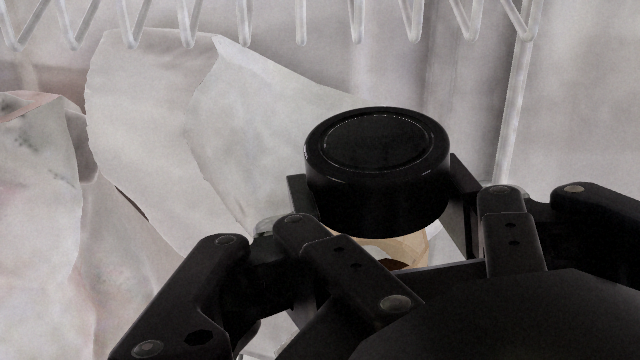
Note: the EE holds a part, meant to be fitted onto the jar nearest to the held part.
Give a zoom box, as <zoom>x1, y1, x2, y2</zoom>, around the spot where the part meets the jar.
<zoom>150, 40, 470, 360</zoom>
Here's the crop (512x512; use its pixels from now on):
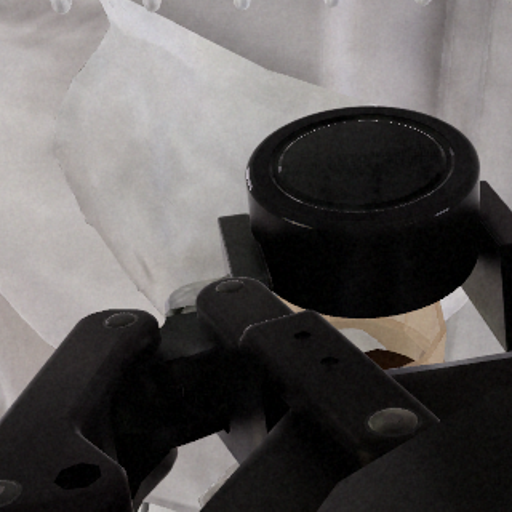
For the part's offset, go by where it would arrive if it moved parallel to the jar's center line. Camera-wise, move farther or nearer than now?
Farther
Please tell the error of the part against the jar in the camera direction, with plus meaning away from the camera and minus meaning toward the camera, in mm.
-7.1 mm
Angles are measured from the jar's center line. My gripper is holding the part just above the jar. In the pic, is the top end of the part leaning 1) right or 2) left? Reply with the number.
2
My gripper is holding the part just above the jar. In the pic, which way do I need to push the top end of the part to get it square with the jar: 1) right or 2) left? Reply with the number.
1
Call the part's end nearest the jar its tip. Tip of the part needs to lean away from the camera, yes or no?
Yes
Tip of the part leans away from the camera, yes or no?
No
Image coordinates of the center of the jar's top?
(357, 317)
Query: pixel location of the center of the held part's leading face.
(365, 248)
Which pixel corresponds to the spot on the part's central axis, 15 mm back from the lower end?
(362, 184)
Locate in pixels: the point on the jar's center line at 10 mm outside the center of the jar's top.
(359, 281)
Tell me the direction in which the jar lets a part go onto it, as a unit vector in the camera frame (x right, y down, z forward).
[0.01, 0.80, 0.61]
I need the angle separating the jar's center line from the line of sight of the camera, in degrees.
48°
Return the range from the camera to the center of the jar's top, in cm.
25.1 cm
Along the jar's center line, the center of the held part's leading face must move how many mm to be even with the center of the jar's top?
24.6 mm
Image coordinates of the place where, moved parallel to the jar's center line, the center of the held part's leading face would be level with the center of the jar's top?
(360, 340)
